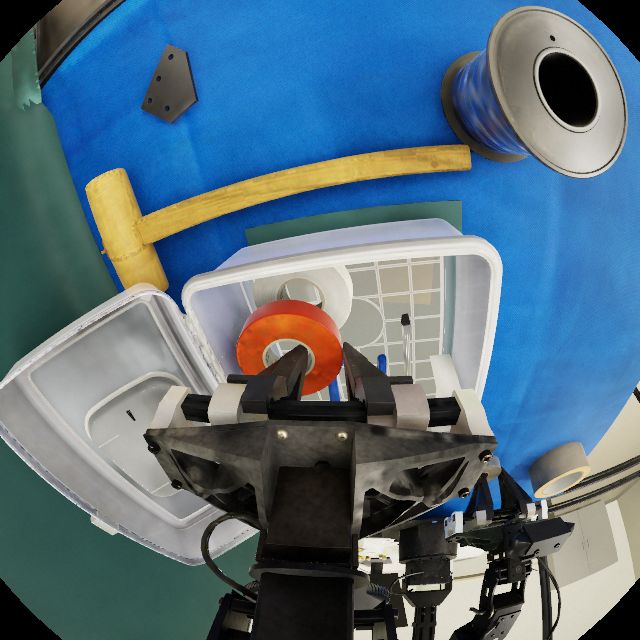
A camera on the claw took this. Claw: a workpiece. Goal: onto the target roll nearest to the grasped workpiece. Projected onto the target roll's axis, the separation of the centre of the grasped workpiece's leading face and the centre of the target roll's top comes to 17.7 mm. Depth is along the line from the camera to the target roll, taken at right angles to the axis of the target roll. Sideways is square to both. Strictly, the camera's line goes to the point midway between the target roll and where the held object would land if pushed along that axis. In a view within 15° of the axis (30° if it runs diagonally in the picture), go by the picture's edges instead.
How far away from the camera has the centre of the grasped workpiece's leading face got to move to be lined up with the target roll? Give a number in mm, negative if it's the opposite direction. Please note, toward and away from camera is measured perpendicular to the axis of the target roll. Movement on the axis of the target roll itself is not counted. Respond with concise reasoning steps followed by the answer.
Leading end at [290, 343], target roll at [300, 300]
Gap along the axis ≈ 17.7 mm
Pushed straight on, it lands at [296, 329]
Its miss has a component of 29.0 px away from the camera
Scale that way ≈ 1.08 px/mm
Offset = 29.0 / 1.08 = 26.9 mm
So: -26.9
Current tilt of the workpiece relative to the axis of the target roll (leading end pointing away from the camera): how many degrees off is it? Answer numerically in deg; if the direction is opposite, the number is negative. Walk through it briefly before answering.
Leading end at [290, 343]
10 mm back along its center line: [289, 352]
If it were straight, that would be at [287, 352]
The difference has a component of 1.0 px towards the camera
At about 1.03 px/mm, that's 1.0 / 1.03 = 1.0 mm
Its rear end leans asin(1.0 / 10) = 6° that way, so its leading end points away from the camera
So: +6
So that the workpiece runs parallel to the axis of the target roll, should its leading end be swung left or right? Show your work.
Leading end at [290, 343]
10 mm back along its center line: [289, 352]
If it were straight, that would be at [287, 352]
The difference has a component of 1.9 px right
At about 1.42 px/mm, that's 1.9 / 1.42 = 1.3 mm
Its rear end leans asin(1.3 / 10) = 7° that way, so its leading end points left
So: Right
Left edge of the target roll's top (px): [253, 281]
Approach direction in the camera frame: [0.16, -0.55, 0.82]
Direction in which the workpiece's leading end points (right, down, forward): [0.00, -0.52, 0.85]
